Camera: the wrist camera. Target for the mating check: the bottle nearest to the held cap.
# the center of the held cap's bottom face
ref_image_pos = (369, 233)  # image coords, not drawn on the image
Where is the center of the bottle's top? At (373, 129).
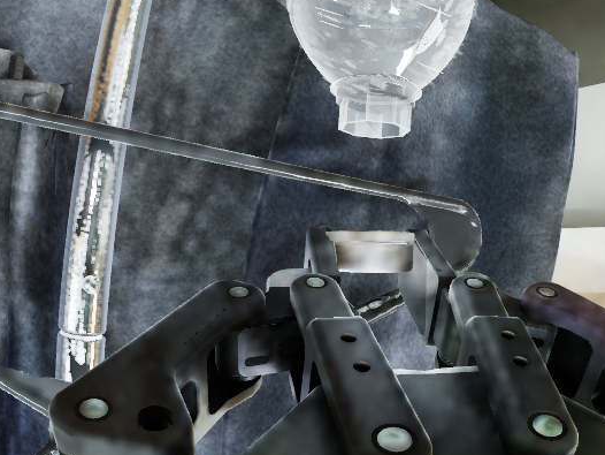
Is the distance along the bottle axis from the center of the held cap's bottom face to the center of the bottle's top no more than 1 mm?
no
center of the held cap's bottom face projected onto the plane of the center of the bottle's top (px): (375, 133)
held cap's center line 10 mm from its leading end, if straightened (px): (366, 265)
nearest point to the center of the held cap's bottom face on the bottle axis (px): (366, 232)

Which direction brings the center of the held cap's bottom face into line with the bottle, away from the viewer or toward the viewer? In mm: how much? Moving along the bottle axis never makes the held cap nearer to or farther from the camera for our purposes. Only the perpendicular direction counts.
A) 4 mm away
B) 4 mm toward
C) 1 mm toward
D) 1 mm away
B

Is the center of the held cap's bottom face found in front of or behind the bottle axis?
behind

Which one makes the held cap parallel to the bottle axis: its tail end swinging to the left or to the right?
left
